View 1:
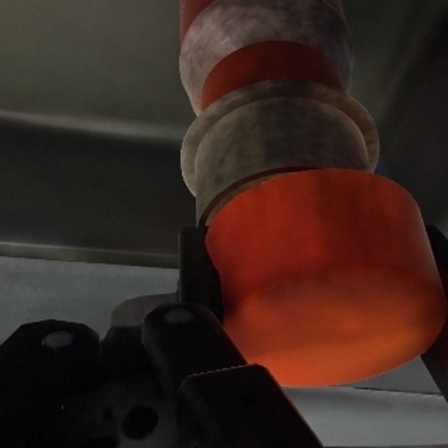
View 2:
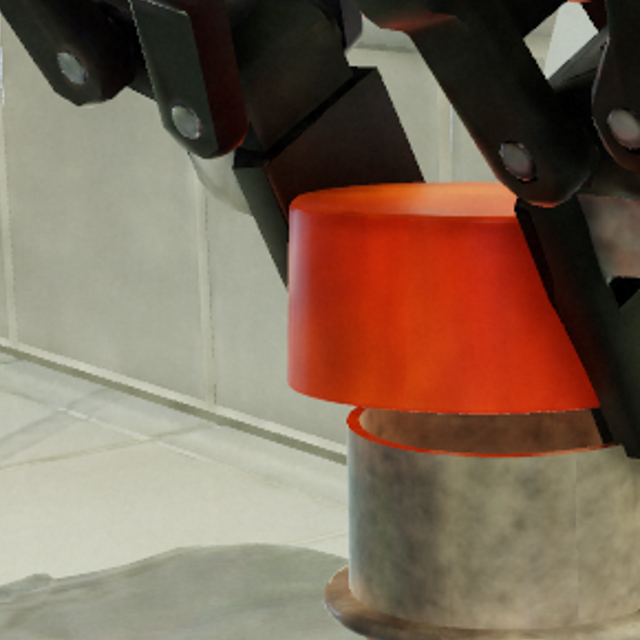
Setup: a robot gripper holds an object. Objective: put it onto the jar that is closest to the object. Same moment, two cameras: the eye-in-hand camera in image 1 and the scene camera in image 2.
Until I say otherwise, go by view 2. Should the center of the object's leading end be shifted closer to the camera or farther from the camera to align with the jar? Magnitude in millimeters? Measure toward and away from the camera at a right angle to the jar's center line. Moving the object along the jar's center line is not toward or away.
0.8 mm closer
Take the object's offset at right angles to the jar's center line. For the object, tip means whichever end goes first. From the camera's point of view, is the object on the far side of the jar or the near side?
The far side
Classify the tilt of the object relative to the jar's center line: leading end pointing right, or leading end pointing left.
Left
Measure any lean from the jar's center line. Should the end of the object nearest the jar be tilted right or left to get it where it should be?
right
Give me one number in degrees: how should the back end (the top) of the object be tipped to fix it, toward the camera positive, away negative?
+5°
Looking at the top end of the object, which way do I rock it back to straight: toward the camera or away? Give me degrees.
Toward the camera, 5°
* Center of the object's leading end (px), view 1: (311, 237)
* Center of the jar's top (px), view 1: (289, 233)
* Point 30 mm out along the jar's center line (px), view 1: (309, 358)
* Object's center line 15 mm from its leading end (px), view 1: (323, 301)
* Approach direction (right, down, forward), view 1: [-0.03, -0.70, 0.71]
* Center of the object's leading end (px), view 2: (468, 386)
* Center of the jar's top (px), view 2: (507, 414)
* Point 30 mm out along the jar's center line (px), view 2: (503, 165)
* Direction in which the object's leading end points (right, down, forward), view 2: [0.01, 0.97, 0.23]
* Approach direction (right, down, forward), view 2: [0.07, 0.95, 0.31]
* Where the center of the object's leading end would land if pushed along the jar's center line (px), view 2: (469, 413)
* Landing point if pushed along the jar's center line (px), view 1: (309, 224)
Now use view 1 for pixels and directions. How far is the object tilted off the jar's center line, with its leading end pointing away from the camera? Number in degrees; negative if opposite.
-6
